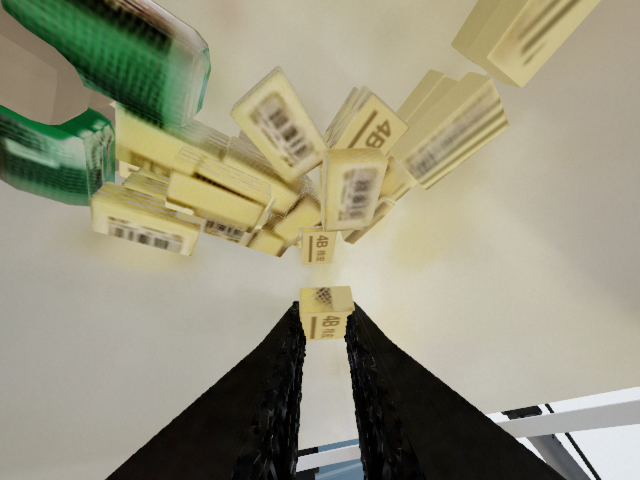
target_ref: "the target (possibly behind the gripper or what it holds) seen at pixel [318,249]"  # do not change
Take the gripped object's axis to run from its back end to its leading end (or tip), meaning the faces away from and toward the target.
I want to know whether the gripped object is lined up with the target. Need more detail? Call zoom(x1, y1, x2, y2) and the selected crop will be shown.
zoom(250, 200, 430, 380)
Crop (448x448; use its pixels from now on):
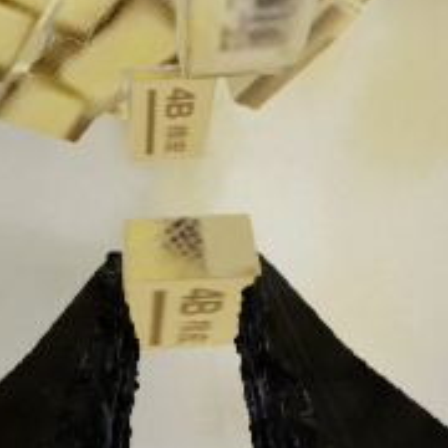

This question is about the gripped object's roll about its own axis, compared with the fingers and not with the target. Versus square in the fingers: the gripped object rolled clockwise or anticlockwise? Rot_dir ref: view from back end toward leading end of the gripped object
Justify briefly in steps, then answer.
Across its leading end, its midline runs from x=123, y=261 to x=236, y=255
Square in the fingers, that would run from x=123, y=263 to x=237, y=253
So it's rolled about 5° clockwise
Answer: clockwise

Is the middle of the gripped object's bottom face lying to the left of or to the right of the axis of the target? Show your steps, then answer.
Leading end at x=180, y=258, target at x=170, y=123
Gap along the axis ≈ 29.6 mm
Pushed straight on, it lands at x=161, y=136
Its miss has a component of 10.7 px to the left
Scale that way ≈ 4.51 px/mm
Offset = 10.7 / 4.51 = 2.4 mm
Answer: left

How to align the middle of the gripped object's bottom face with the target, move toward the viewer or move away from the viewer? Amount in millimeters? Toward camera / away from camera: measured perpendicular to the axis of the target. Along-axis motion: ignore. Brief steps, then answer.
Leading end at x=180, y=258, target at x=170, y=123
Gap along the axis ≈ 29.6 mm
Pushed straight on, it lands at x=161, y=136
Its miss has a component of 11.5 px away from the viewer
Scale that way ≈ 2.9 px/mm
Offset = 11.5 / 2.9 = 4.0 mm
Answer: toward, 4.0 mm

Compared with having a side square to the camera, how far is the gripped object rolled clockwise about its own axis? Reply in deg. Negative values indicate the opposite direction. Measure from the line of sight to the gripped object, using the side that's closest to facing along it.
6

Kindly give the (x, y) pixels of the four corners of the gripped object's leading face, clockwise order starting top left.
x=122, y=215, x=250, y=210, x=225, y=291, x=124, y=296

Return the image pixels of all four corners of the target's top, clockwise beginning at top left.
x=127, y=79, x=219, y=74, x=205, y=159, x=128, y=164

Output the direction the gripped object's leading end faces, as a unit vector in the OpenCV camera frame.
[-0.08, -0.73, 0.68]

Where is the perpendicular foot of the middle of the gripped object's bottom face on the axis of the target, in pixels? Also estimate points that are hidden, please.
x=191, y=246
